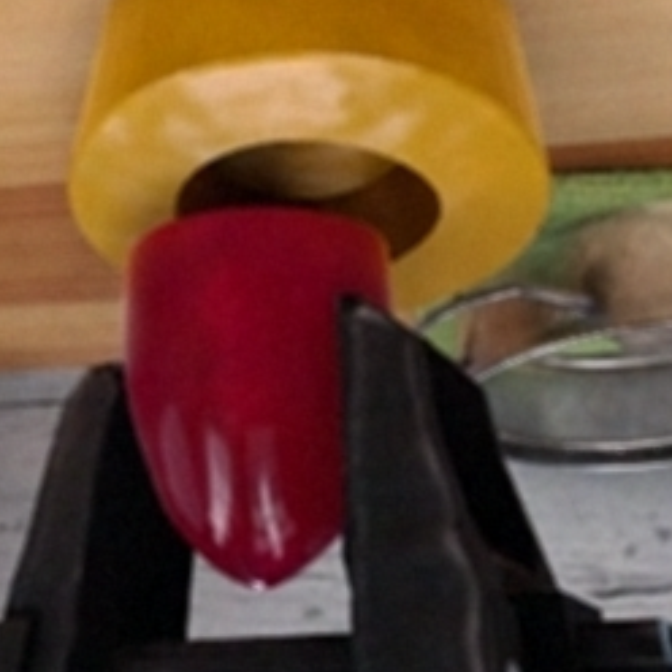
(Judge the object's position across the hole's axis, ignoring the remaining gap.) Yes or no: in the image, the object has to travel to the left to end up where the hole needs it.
No
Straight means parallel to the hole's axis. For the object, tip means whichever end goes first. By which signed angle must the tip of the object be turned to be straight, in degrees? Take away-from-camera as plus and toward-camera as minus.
+7°
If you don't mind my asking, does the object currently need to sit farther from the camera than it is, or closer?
closer
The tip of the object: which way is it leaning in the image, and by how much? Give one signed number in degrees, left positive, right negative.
5°
